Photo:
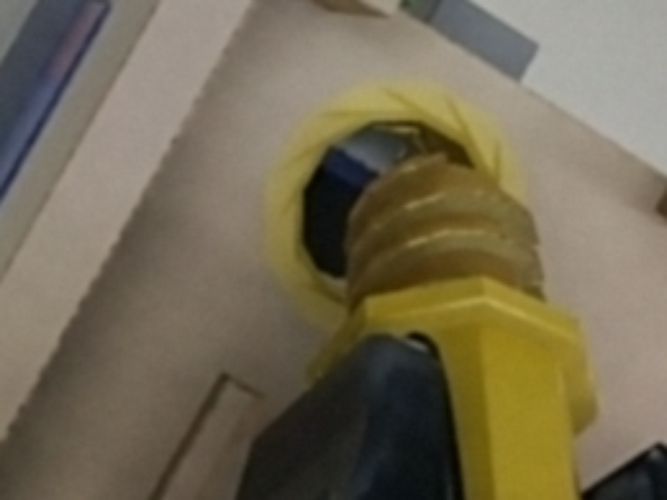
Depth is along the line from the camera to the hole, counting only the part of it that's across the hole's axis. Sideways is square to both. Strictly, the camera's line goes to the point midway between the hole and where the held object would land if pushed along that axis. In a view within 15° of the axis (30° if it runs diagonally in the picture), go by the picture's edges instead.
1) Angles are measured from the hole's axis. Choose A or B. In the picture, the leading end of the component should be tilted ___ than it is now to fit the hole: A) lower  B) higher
A
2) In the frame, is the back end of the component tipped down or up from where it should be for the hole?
down
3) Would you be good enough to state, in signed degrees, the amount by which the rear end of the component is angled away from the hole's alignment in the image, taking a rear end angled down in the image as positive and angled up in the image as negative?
+35.4°
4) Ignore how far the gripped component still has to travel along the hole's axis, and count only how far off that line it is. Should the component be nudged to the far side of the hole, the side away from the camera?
No
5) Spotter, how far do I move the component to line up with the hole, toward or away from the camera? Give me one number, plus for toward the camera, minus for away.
+0.9 mm
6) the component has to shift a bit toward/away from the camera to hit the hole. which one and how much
toward, 0.9 mm
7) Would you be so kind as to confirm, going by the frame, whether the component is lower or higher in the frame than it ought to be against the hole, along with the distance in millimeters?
Higher, 1.8 mm
